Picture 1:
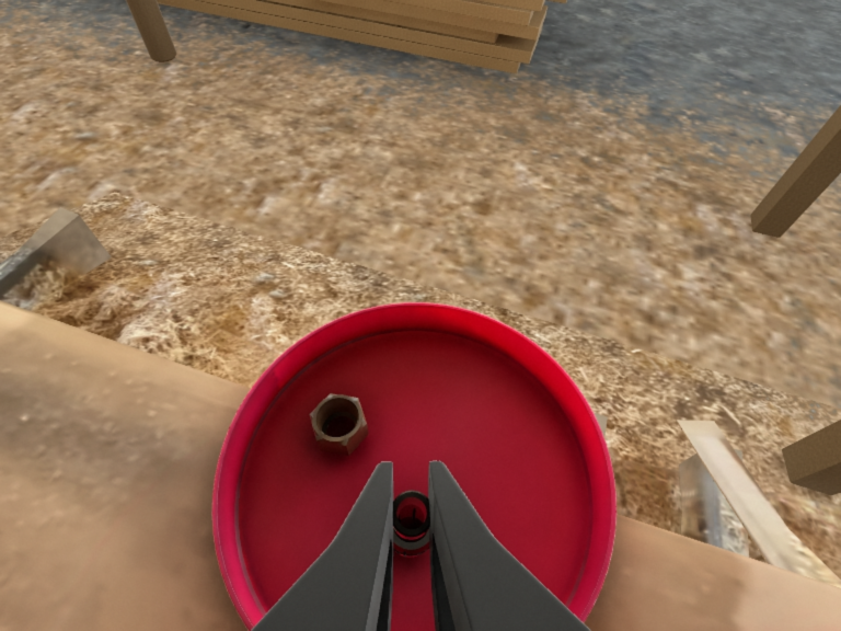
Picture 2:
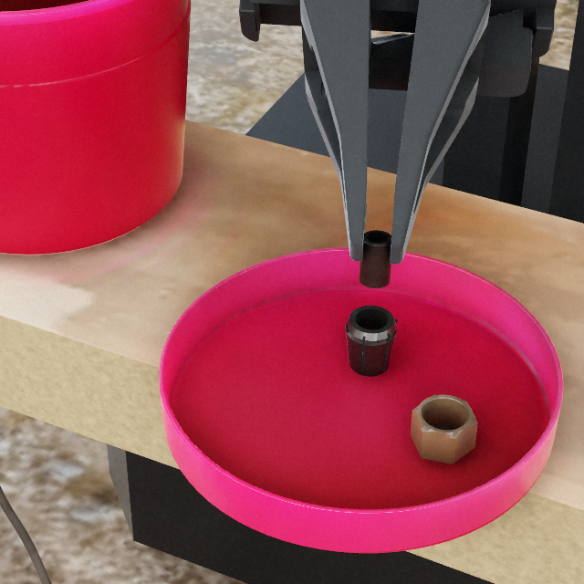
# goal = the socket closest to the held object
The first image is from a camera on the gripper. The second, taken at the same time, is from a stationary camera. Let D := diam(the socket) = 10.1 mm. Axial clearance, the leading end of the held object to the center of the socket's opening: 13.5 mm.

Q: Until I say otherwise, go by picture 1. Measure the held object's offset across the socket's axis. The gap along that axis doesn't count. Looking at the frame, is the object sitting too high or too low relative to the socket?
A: Too low

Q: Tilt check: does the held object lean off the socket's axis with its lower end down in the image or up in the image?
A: Up

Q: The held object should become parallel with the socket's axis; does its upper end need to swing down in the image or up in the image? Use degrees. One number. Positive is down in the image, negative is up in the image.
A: -7
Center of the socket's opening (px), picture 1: (411, 522)
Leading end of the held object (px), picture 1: (411, 518)
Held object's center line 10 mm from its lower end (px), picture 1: (411, 515)
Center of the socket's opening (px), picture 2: (371, 319)
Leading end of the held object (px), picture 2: (374, 281)
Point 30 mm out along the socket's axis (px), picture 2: (376, 239)
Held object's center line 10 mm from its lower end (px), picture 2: (376, 252)
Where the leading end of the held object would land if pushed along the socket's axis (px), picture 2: (372, 315)
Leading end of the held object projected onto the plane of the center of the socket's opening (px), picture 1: (410, 529)
